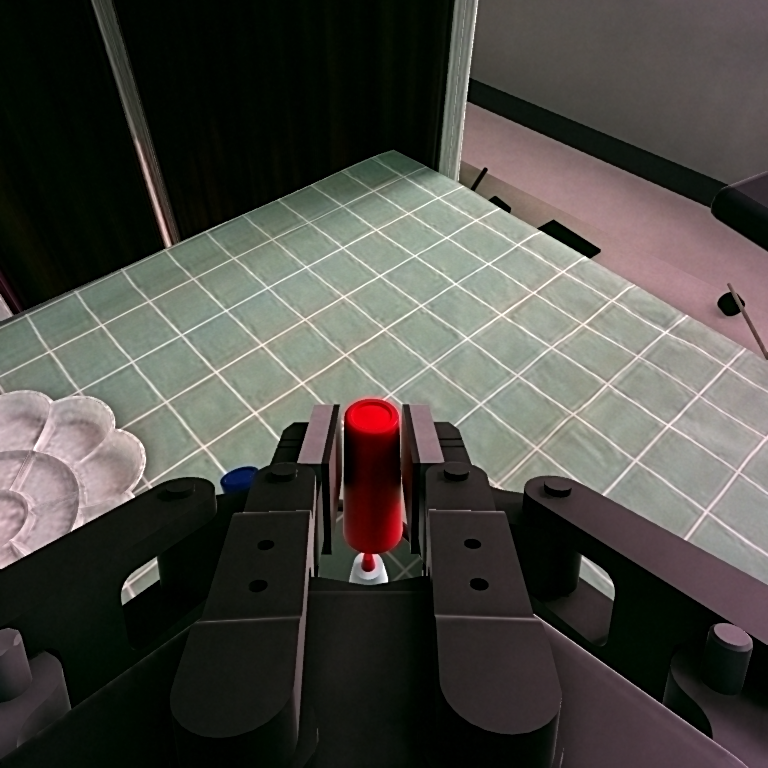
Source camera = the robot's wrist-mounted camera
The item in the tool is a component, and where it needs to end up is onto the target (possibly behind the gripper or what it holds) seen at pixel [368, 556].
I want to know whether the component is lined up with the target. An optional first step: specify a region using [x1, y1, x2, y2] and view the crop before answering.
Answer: [250, 430, 440, 620]
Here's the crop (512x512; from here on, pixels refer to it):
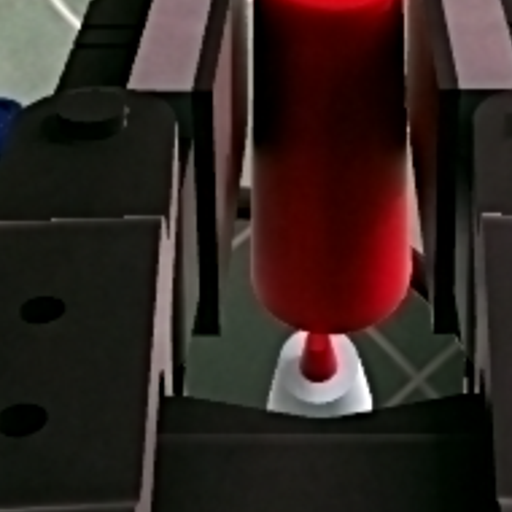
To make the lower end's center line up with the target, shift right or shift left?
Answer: Left
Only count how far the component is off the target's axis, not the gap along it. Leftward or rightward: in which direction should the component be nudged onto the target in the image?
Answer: Leftward
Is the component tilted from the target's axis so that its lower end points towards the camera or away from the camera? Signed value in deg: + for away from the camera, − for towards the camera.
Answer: -11
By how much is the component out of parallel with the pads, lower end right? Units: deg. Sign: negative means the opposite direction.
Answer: 0
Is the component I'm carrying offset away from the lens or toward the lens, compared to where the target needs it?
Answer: It's offset toward the lens.
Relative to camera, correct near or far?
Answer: Far
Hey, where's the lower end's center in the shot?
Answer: [330, 268]
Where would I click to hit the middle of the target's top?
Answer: [318, 340]
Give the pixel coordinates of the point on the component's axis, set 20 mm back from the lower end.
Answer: [329, 141]
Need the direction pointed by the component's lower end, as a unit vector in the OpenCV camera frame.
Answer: [-0.01, 0.78, 0.63]
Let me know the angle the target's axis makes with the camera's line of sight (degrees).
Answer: 24
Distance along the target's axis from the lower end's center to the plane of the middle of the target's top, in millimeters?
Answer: 26.9 mm
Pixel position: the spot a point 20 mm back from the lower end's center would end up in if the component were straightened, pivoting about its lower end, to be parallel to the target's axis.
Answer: [329, 174]
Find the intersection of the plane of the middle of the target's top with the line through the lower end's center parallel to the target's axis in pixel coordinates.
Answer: [332, 371]
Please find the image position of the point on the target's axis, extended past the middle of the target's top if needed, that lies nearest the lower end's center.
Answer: [315, 234]
